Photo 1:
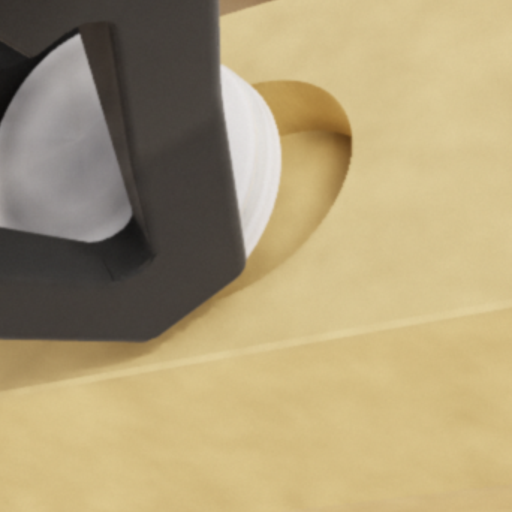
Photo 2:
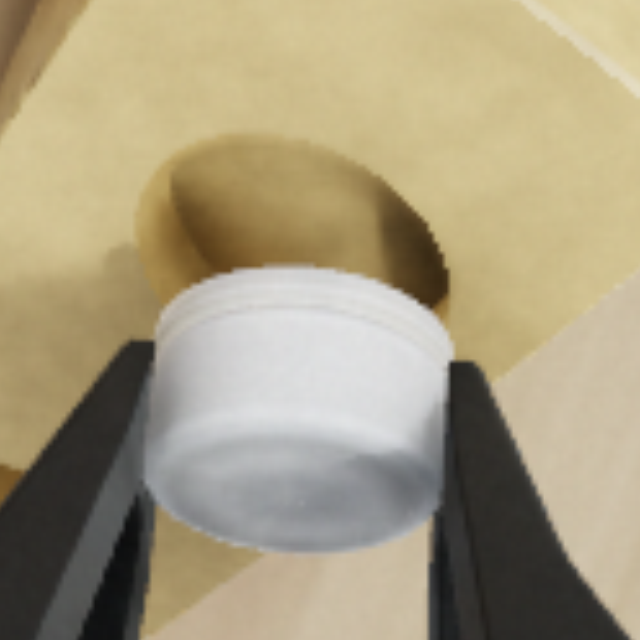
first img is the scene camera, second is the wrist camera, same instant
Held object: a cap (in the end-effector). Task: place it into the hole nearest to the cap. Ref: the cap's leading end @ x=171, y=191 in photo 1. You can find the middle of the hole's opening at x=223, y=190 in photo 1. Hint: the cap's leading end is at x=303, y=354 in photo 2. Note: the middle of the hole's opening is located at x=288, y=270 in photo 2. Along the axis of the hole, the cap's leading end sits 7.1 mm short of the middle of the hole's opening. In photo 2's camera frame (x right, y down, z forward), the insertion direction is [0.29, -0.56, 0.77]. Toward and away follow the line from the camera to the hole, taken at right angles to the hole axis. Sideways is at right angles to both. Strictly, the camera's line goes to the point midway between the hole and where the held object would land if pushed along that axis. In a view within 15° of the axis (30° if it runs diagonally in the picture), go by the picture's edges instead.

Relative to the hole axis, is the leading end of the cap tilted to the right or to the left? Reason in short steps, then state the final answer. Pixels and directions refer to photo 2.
Leading end at x=303, y=354
10 mm back along its center line: x=295, y=441
If it were straight, that would be at x=271, y=425
The difference has a component of 29.3 px to the right
At about 10.48 px/mm, that's 29.3 / 10.48 = 2.8 mm
Its tail end leans asin(2.8 / 10) = 16° that way, so its leading end points to the left
So: Left
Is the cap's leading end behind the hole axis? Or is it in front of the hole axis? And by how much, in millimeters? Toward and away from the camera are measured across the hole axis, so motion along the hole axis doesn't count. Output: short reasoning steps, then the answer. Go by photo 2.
Photo 2: leading end at x=303, y=354, hole at x=288, y=270
Photo 1: leading end at x=171, y=191, hole at x=223, y=190
Let g be the gap along the axis, d the offset away from photo 2's camera, and s the offset to the right in photo 2
s ≈ 4.9 mm
In photo 2 it looks 6.9 mm out along the axis: 0.71 g + 0.7 d - 0.02 s = 6.9
In photo 1 it looks -4.5 mm across the axis (right is positive): -0.91 d - 0.41 s = -4.5
Solving: g = 7.2 mm, d = 2.7 mm
So: Behind, 2.7 mm
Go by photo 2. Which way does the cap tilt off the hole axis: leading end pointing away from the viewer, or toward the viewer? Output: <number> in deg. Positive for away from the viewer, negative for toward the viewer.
-8
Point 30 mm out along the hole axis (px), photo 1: x=80, y=18
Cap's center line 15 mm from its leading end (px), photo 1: x=87, y=143
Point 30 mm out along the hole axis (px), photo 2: x=182, y=487
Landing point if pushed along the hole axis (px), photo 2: x=324, y=307
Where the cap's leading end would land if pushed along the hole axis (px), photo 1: x=204, y=228
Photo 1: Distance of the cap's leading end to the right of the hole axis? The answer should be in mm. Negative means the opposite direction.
-4.6
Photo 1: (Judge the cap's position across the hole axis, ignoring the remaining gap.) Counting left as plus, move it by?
-4.6 mm
